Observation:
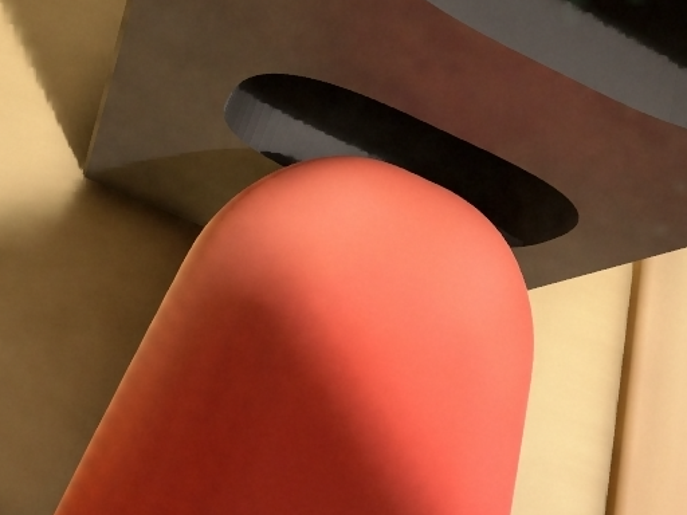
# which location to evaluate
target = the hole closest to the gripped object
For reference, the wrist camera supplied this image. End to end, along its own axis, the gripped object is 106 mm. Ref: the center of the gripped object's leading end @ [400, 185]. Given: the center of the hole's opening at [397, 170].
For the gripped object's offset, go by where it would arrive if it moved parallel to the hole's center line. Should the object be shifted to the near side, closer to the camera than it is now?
No

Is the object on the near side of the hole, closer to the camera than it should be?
Yes

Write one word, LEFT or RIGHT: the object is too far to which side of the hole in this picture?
RIGHT

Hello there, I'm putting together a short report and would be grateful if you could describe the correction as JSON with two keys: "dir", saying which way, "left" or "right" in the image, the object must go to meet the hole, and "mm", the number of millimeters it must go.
{"dir": "left", "mm": 1}

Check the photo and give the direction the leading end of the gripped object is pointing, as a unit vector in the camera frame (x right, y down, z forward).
[0.31, -0.86, 0.40]

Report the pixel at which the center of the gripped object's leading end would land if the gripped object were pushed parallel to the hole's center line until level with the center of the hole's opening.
[407, 161]

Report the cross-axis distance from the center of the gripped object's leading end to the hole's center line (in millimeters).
3 mm
